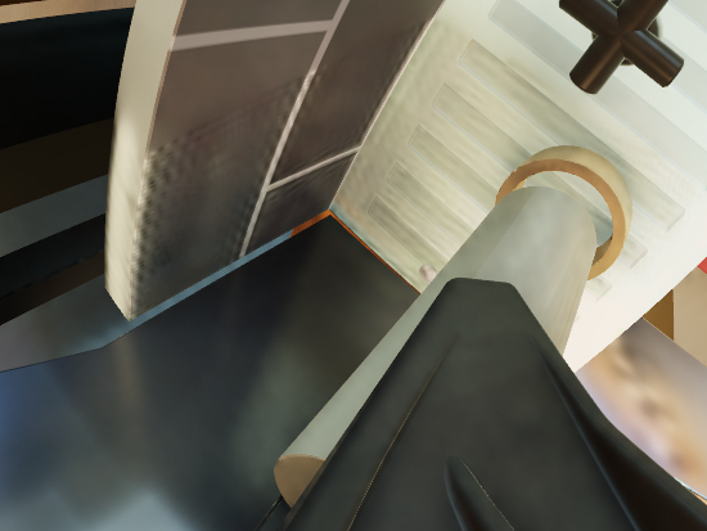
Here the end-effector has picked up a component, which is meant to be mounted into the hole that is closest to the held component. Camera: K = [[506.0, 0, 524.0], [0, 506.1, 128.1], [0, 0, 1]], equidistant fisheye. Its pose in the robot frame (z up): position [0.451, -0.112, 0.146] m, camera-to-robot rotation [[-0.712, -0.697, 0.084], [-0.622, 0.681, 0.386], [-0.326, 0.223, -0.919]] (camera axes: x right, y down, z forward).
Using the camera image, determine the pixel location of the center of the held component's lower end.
(541, 237)
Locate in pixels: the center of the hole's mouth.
(557, 224)
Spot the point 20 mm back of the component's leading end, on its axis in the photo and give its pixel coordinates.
(520, 276)
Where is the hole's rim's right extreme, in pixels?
(613, 231)
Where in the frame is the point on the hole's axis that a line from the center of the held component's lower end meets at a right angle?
(539, 250)
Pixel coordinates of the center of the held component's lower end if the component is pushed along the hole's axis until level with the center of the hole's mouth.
(559, 212)
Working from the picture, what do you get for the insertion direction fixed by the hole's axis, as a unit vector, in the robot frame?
[0.00, 0.00, -1.00]
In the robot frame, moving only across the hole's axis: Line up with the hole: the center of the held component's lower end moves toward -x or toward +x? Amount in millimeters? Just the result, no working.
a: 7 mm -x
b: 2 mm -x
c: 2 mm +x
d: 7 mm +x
b
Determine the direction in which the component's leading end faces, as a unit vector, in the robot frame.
[0.06, 0.03, -1.00]
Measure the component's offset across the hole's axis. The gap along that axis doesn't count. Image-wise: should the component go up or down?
Down
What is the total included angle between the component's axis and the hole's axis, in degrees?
4°
